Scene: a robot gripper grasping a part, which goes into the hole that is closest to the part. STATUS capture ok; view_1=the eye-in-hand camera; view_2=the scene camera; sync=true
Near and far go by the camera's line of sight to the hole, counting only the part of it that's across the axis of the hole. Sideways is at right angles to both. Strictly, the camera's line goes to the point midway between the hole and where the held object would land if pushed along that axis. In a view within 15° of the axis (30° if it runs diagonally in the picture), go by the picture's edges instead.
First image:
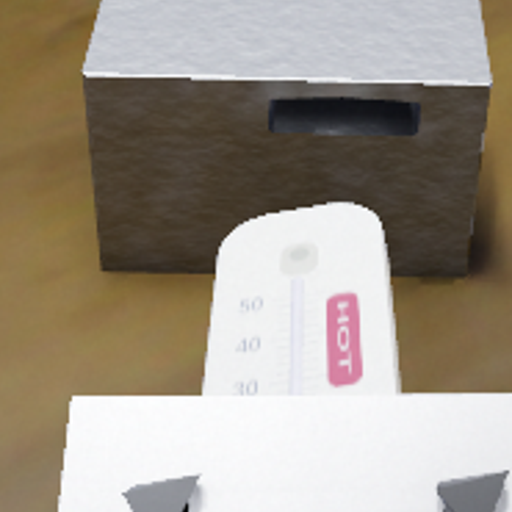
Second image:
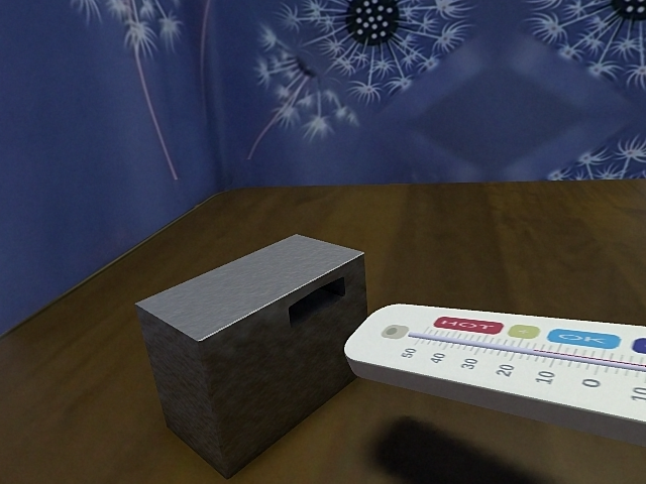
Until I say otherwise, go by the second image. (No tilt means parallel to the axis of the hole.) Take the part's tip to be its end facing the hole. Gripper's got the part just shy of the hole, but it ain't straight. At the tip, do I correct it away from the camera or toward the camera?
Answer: Toward
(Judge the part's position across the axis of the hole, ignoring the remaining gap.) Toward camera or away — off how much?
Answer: 4.9 mm toward the camera.
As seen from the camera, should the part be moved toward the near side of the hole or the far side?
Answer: far
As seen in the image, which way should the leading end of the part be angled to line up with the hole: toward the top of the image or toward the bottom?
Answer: top
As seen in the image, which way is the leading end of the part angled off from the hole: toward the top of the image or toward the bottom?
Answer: bottom
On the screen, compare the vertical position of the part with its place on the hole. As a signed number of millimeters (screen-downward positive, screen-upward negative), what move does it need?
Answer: -6.3 mm
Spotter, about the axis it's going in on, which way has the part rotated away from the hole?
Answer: Counterclockwise
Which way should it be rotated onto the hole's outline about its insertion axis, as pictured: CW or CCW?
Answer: CW
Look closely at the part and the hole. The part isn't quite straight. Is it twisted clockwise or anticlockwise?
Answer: anticlockwise
